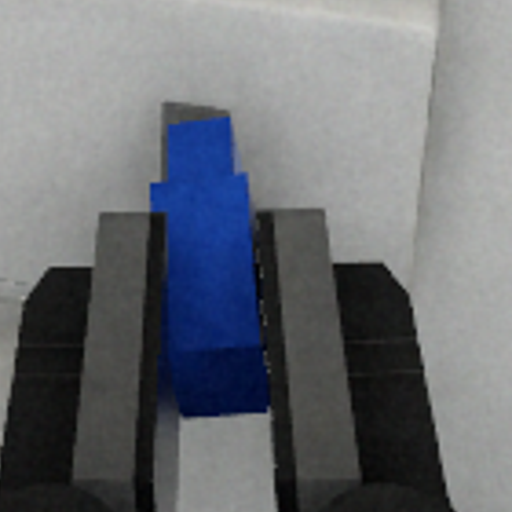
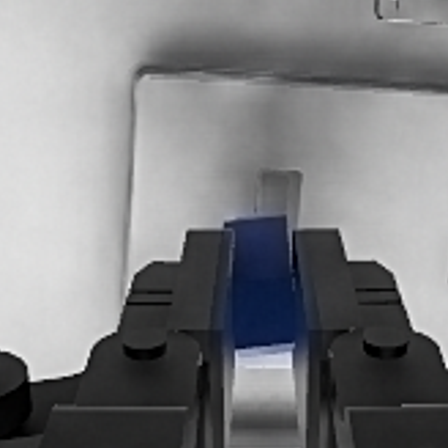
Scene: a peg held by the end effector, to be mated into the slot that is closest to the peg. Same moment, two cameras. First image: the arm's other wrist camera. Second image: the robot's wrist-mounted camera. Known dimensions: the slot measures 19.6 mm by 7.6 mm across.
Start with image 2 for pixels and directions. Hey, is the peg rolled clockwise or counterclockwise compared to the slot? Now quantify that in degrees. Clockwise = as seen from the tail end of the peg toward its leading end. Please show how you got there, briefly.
Across its leading end, its midline runs from [242, 273] to [283, 268]
Matched to the slot, that would run from [242, 269] to [283, 272]
So it's rolled about 11° counterclockwise
Final answer: counterclockwise, 11 degrees
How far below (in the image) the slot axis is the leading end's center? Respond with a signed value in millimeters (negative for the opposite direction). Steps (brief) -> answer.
Leading end at [262, 270], slot at [276, 227]
Gap along the axis ≈ 7.2 mm
Pushed straight in, it lands at [255, 260]
Its miss has a component of 33.0 px down in the image
Scale that way ≈ 5.79 px/mm
Offset = 33.0 / 5.79 = 5.7 mm
Final answer: 5.7
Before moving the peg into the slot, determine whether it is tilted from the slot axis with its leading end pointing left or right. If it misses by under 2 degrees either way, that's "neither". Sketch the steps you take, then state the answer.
Leading end at [262, 270]
20 mm back along its center line: [263, 302]
If it were straight, that would be at [287, 304]
The difference has a component of 23.5 px left
At about 6.78 px/mm, that's 23.5 / 6.78 = 3.5 mm
Its tail end leans asin(3.5 / 20) = 10° that way, so its leading end points right
Final answer: right
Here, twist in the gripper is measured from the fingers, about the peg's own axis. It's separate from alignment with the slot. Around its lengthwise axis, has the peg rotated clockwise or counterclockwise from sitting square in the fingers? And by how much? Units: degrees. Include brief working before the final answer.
Across its leading end, its midline runs from [242, 273] to [283, 268]
Square in the fingers, that would run from [242, 271] to [283, 270]
So it's rolled about 7° counterclockwise
Final answer: counterclockwise, 7 degrees
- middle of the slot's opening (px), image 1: [194, 169]
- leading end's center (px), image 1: [214, 182]
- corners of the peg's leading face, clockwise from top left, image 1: [167, 123], [230, 116], [258, 239], [198, 245]
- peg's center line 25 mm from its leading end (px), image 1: [220, 376]
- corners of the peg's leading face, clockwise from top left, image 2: [235, 217], [276, 212], [289, 322], [249, 327]
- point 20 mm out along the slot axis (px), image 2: [301, 253]
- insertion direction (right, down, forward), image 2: [-0.15, -0.17, 0.97]
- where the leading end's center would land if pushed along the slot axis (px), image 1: [223, 135]
